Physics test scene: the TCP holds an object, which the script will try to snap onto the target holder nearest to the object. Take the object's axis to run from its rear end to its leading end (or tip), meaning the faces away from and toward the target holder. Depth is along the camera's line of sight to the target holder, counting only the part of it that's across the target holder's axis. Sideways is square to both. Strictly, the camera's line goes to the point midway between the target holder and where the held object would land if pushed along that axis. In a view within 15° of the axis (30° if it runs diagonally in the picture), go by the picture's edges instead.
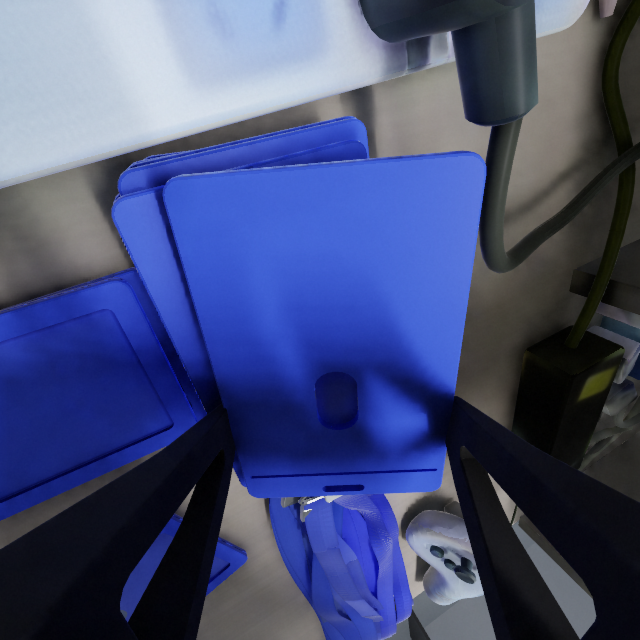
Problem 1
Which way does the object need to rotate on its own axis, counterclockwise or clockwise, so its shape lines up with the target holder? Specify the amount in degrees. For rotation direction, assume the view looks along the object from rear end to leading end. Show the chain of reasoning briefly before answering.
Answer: Across its leading end, its midline runs from [219, 372] to [454, 359]
Matched to the target holder, that would run from [222, 382] to [454, 349]
So it's rolled about 6° clockwise
Final answer: Counterclockwise, 6°
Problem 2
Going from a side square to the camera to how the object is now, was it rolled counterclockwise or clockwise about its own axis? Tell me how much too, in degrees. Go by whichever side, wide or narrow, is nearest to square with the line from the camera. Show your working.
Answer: Across its leading end, its midline runs from [219, 372] to [454, 359]
Square to the camera, that would run from [218, 370] to [453, 362]
So it's rolled about 2° counterclockwise
Final answer: Counterclockwise, 2°
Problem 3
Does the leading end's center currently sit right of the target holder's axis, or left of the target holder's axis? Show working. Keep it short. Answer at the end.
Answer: Leading end at [334, 366], target holder at [295, 342]
Gap along the axis ≈ 18.5 mm
Pushed straight on, it lands at [309, 338]
Its miss has a component of 13.2 px right
Scale that way ≈ 3.01 px/mm
Offset = 13.2 / 3.01 = 4.4 mm
Final answer: Right
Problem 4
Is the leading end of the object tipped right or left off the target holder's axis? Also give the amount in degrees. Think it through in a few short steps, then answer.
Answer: Leading end at [334, 366]
10 mm back along its center line: [335, 389]
If it were straight, that would be at [351, 385]
The difference has a component of 14.8 px left
At about 3.72 px/mm, that's 14.8 / 3.72 = 4.0 mm
Its rear end leans asin(4.0 / 10) = 24° that way, so its leading end points right
Final answer: Right, 24°
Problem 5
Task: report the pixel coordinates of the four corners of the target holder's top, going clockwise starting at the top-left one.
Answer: [99, 201], [367, 134], [393, 413], [243, 493]
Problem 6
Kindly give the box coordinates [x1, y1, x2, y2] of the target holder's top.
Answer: [99, 134, 393, 493]
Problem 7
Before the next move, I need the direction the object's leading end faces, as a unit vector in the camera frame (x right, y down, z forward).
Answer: [0.01, -0.50, 0.87]
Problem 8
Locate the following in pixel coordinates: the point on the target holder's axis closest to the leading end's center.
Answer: [319, 372]
